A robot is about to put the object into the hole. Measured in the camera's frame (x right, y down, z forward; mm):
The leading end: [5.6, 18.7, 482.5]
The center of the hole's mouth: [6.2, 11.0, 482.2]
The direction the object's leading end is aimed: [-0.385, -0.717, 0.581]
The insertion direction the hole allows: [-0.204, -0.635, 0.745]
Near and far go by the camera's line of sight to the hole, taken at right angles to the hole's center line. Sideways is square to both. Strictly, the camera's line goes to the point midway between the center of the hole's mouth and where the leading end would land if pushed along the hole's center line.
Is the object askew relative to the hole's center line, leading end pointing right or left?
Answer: left
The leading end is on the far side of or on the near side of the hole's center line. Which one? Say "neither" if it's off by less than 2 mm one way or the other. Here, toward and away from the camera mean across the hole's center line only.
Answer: far side
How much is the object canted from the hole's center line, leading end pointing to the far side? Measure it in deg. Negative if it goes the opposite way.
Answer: -12
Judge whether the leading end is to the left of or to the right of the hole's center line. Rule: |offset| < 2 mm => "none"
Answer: left
